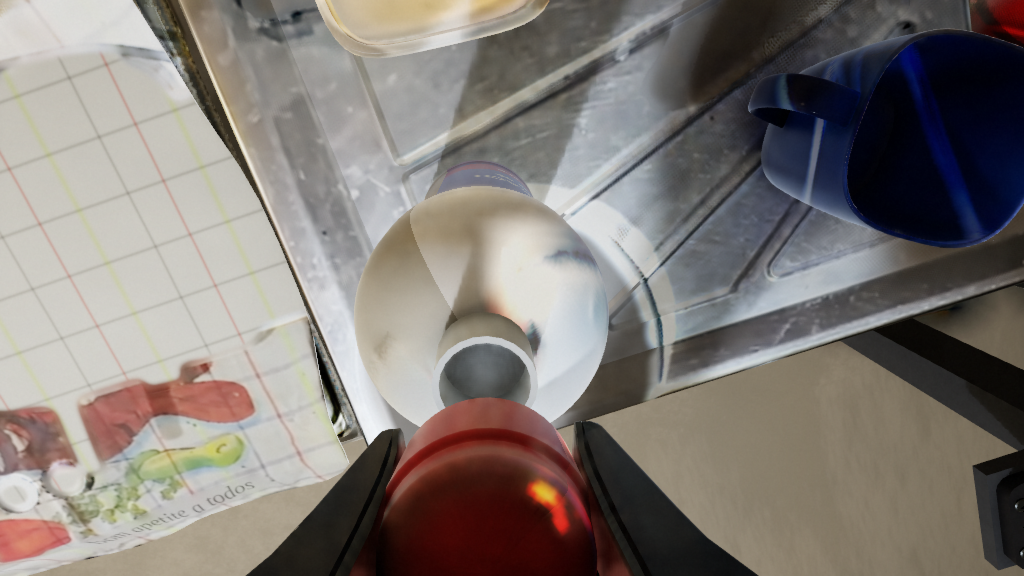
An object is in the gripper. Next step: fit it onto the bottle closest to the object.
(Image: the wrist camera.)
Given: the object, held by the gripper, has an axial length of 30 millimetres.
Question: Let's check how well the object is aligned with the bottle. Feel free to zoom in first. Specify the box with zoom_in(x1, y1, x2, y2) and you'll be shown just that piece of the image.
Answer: zoom_in(260, 216, 620, 576)
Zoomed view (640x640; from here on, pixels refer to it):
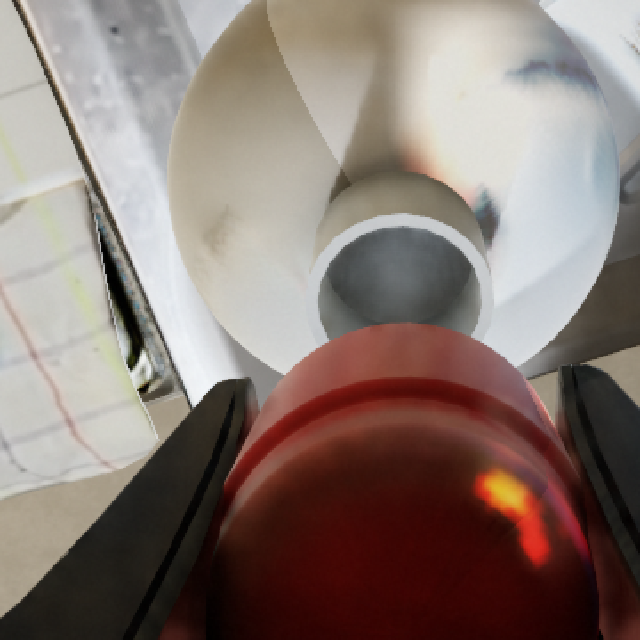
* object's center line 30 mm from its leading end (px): [403, 634]
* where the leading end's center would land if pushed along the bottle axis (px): [399, 316]
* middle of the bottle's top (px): [400, 302]
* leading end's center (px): [403, 474]
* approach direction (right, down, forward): [-0.05, -0.27, 0.96]
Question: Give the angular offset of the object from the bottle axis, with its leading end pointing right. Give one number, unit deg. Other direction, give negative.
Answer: 0.5
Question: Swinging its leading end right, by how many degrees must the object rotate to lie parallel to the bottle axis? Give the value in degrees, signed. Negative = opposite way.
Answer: -0.5
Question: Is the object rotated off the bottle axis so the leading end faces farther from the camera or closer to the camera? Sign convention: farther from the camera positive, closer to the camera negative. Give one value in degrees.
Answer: 15.0
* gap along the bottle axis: 32.7 mm
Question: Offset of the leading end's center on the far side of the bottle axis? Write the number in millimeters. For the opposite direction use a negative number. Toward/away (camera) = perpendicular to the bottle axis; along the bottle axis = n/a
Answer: 1.8
